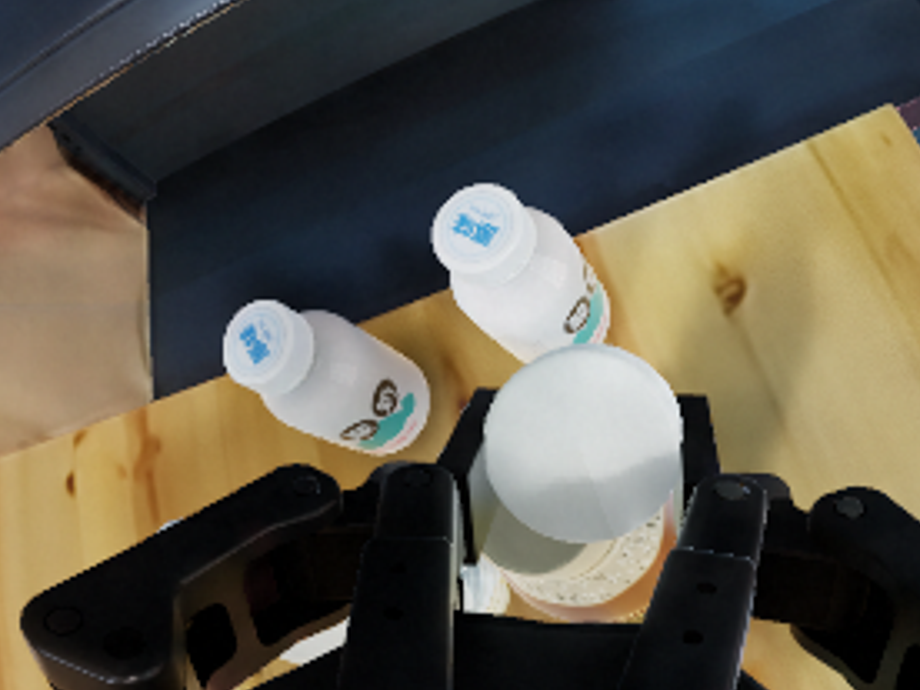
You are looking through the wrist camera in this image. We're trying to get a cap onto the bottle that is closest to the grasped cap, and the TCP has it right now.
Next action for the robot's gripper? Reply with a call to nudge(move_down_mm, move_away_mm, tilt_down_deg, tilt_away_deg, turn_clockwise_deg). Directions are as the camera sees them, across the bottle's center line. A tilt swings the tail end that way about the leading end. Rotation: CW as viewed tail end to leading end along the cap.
nudge(19.5, 8.6, -16, 15, 0)
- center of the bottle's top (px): [531, 507]
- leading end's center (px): [589, 435]
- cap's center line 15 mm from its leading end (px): [581, 449]
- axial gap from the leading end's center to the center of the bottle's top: 10 mm
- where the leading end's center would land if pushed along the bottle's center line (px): [599, 442]
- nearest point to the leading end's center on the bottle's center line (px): [516, 504]
